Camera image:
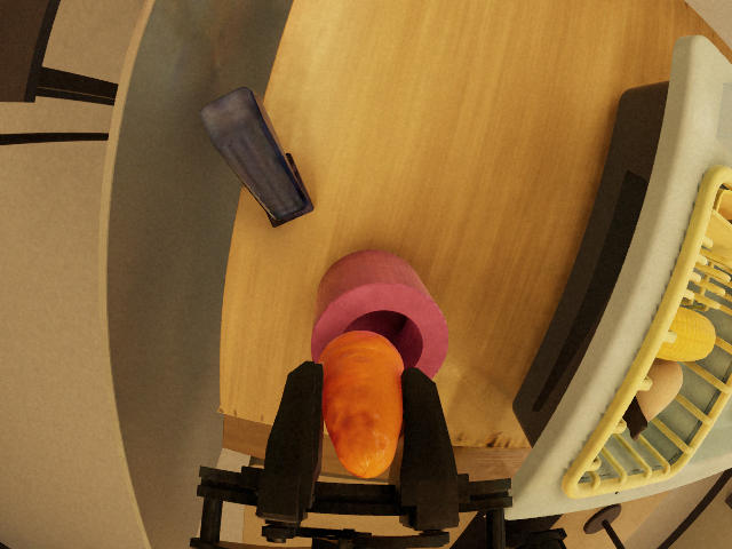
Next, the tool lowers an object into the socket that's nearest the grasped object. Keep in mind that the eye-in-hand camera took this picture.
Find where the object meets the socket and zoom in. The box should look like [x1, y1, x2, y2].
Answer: [160, 249, 460, 549]
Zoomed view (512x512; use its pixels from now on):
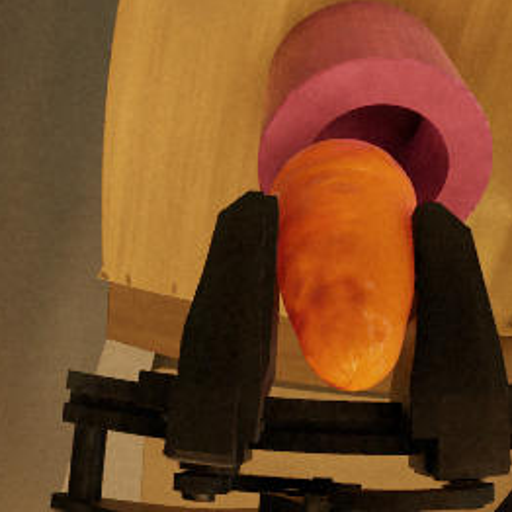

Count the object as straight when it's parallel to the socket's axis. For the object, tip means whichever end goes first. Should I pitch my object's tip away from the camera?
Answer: No.

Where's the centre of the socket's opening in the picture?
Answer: (377, 170)

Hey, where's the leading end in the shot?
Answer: (341, 198)

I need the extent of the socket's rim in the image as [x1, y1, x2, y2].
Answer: [305, 104, 449, 229]

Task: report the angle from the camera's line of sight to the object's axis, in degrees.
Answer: 29°

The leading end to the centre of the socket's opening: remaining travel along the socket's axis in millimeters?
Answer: 11 mm

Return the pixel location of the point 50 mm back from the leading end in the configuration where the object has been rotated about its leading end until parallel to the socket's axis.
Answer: (361, 357)

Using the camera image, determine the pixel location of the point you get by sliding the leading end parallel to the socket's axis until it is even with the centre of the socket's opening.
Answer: (338, 174)

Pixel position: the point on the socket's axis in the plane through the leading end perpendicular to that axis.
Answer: (383, 194)
